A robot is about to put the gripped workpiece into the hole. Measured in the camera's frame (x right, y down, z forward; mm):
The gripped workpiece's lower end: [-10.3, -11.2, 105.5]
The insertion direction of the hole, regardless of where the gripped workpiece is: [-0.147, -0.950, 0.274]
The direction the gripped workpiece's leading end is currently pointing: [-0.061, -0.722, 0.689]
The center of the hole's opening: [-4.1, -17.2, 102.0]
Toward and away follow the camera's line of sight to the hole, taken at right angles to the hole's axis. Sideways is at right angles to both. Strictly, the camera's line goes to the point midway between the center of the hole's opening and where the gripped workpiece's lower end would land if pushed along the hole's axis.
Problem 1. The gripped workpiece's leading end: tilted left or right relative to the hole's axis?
right
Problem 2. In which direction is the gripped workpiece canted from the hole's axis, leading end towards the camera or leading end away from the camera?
away
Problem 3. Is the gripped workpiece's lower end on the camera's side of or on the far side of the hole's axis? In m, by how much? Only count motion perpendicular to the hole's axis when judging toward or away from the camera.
far side, 0.0051 m
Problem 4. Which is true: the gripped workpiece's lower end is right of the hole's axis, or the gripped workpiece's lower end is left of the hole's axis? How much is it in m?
left, 0.0068 m
